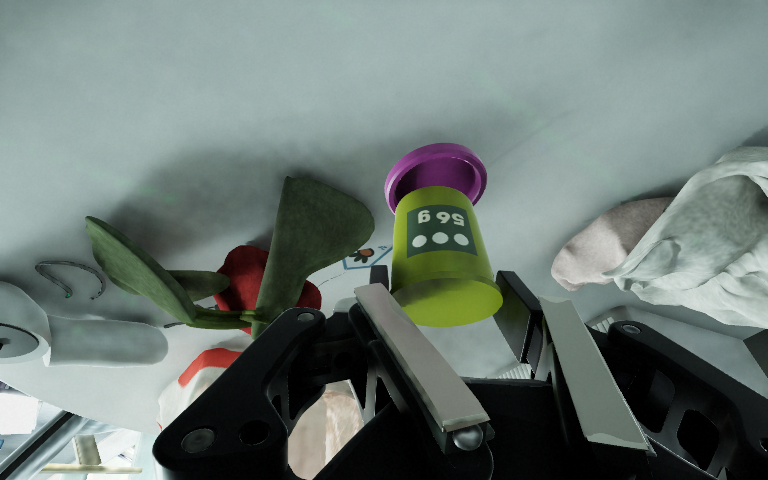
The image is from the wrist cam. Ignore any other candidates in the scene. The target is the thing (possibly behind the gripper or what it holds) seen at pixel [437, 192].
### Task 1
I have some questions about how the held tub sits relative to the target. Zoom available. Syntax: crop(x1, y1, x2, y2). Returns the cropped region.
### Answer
crop(320, 90, 570, 340)
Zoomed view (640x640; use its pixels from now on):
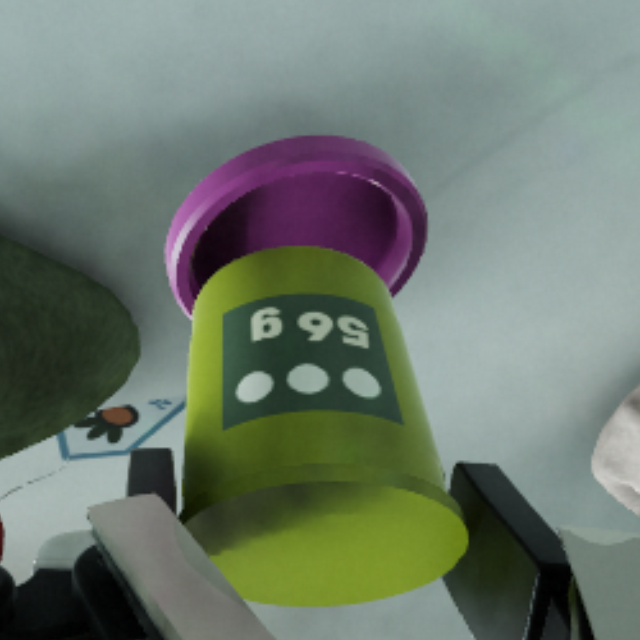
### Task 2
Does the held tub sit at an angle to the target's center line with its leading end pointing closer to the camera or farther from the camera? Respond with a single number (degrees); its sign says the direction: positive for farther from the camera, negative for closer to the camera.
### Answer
-2
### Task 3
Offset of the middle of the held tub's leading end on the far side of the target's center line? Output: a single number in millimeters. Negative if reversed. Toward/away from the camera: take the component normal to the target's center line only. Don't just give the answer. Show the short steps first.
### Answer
Leading end at (291,309), target at (300,262)
Gap along the axis ≈ 8.5 mm
Pushed straight in, it lands at (281,277)
Its miss has a component of 9.1 px farther from the camera
Scale that way ≈ 3.56 px/mm
Offset = 9.1 / 3.56 = 2.6 mm
=> 2.6
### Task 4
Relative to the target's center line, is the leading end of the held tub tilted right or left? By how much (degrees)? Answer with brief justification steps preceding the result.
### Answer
Leading end at (291,309)
30 mm back along its center line: (299,447)
If it were straight, that would be at (329,438)
The difference has a component of 31.2 px left
At about 5.92 px/mm, that's 31.2 / 5.92 = 5.3 mm
Its back end leans asin(5.3 / 30) = 10° that way, so its leading end points right
=> right, 10°
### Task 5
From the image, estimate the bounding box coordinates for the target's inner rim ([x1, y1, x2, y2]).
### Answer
[190, 174, 409, 336]
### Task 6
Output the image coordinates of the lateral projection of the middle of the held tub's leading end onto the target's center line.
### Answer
(310,294)
